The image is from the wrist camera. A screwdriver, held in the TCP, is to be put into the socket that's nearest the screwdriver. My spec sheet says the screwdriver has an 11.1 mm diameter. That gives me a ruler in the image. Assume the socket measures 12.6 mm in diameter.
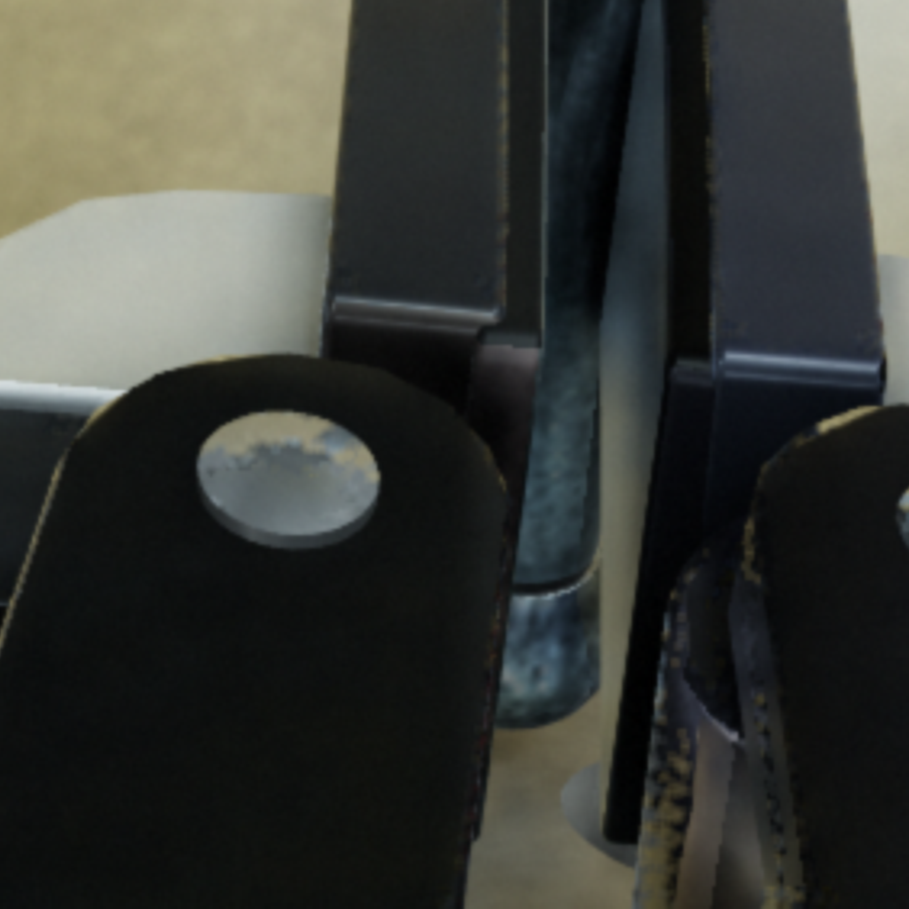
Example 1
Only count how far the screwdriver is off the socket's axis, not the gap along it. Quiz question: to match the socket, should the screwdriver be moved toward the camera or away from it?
Toward it
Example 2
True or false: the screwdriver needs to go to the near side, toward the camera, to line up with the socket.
True
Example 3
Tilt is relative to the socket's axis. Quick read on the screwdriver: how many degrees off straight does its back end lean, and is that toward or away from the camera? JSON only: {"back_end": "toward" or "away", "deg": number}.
{"back_end": "toward", "deg": 16}
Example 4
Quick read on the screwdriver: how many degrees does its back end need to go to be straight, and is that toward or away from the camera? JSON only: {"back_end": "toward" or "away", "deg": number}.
{"back_end": "away", "deg": 16}
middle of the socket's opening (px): (699, 819)
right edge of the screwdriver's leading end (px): (606, 691)
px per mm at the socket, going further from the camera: 10.1
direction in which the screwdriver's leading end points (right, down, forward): [-0.10, 0.90, 0.43]
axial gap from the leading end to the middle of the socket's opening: 3.1 mm
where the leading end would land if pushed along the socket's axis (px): (492, 734)
